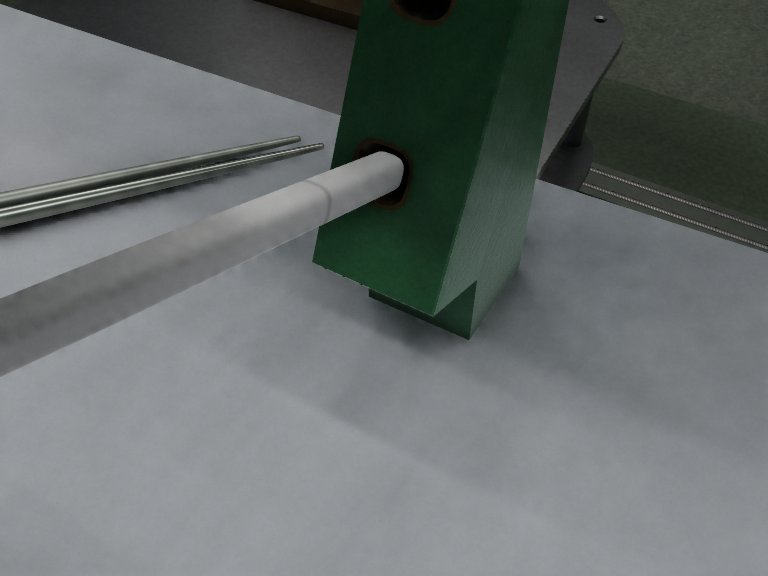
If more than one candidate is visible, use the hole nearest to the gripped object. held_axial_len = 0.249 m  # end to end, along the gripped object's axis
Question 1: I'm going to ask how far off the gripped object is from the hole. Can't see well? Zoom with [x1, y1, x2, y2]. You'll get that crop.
[260, 80, 470, 290]
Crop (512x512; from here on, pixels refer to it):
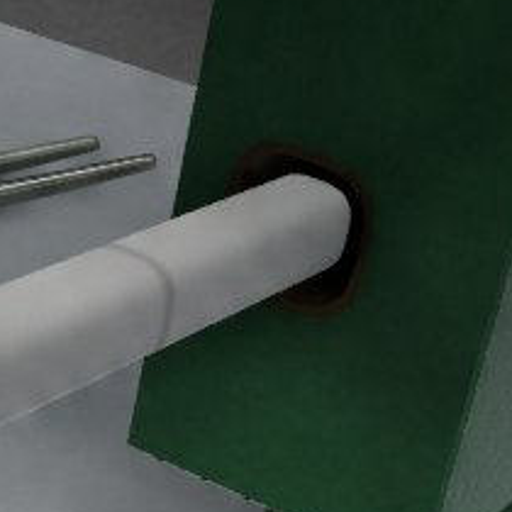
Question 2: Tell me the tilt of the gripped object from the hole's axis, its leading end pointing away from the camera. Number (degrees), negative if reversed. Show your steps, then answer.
If it were straight, the gripped object would be seen about 29° from end-on
It's seen about 31° from end-on
Its back end leans 31 - 29 = 2° away from the camera, so its leading end points towards the camera
So: -2
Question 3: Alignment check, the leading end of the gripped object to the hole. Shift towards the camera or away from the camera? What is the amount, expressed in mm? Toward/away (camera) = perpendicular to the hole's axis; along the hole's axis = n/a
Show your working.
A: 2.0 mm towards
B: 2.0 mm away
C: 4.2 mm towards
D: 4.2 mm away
Leading end at (313, 219), hole at (294, 230)
Gap along the axis ≈ 3.8 mm
Pushed straight in, it lands at (335, 210)
Its miss has a component of 45.7 px towards the camera
Scale that way ≈ 10.81 px/mm
Offset = 45.7 / 10.81 = 4.2 mm
So: D
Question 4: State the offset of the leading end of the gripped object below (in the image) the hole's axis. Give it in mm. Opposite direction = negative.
-0.3
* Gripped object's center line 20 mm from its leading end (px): (177, 278)
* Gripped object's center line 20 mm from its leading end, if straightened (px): (184, 272)
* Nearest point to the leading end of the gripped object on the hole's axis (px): (272, 240)
